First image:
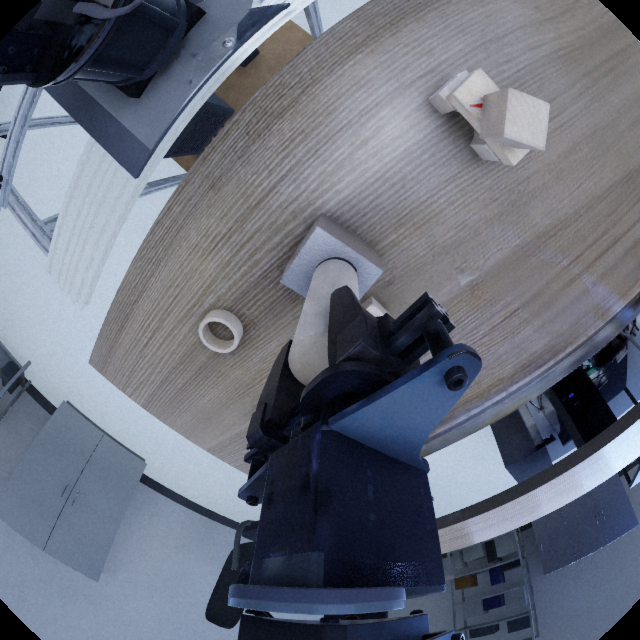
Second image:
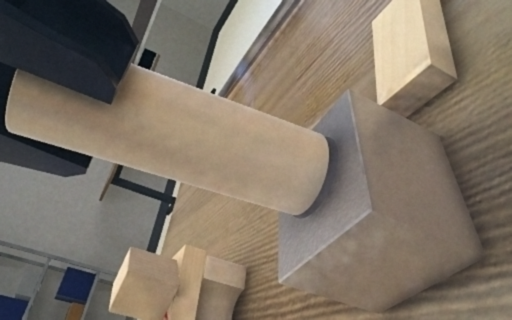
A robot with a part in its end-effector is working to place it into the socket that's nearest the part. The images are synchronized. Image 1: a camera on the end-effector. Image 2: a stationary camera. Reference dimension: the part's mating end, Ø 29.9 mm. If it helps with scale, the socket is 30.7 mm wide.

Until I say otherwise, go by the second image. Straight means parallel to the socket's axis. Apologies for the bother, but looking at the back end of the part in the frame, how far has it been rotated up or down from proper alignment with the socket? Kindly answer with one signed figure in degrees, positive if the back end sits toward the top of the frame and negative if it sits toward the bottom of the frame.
-3.6°
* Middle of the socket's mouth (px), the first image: (335, 278)
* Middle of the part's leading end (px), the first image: (335, 280)
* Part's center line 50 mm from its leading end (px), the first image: (330, 316)
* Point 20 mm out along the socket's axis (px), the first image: (334, 291)
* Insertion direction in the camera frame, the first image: [0.07, -0.54, 0.84]
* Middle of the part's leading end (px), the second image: (304, 173)
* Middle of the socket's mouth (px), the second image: (311, 177)
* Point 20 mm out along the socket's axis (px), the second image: (262, 156)
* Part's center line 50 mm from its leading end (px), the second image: (166, 127)
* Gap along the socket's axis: 0.0031 m
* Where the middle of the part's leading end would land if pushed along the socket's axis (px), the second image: (312, 176)
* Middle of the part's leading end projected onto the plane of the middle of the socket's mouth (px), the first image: (335, 278)
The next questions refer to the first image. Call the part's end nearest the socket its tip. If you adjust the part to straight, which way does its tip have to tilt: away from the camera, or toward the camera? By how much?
Toward the camera, 3.5 degrees
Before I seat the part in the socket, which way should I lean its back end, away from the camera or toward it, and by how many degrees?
Away from the camera, by 3.5 degrees.
